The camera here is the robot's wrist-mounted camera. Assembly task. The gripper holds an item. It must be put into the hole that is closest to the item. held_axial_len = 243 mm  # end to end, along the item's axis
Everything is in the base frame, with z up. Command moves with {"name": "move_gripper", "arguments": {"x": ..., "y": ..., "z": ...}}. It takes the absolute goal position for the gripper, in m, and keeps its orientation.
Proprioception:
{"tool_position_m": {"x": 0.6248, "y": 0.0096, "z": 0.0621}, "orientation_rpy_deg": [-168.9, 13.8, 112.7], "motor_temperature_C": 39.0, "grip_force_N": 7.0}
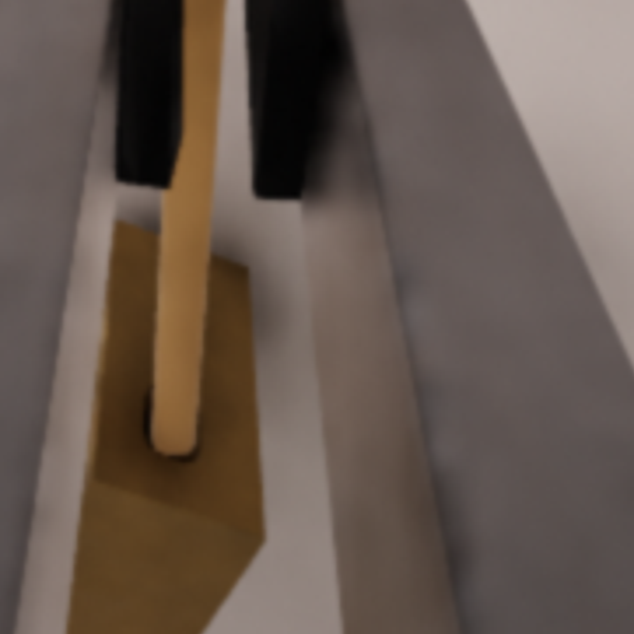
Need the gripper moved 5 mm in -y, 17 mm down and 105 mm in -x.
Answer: {"name": "move_gripper", "arguments": {"x": 0.5198, "y": 0.0046, "z": 0.0451}}
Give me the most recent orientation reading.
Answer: [-168.9, 13.8, 112.7]
